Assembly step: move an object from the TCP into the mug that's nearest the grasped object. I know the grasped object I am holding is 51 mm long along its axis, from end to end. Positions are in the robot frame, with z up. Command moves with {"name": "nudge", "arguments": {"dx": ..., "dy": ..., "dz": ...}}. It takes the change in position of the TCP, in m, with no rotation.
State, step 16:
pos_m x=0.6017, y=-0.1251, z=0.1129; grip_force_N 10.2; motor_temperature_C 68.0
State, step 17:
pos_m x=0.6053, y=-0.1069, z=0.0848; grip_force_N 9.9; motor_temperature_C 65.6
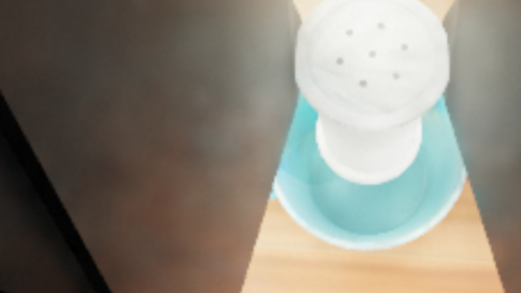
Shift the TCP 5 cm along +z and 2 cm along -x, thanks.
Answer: {"name": "nudge", "arguments": {"dx": -0.0200, "dy": 0.0000, "dz": 0.0500}}
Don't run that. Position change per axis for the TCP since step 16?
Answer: x=0.0036, y=0.0182, z=-0.0281
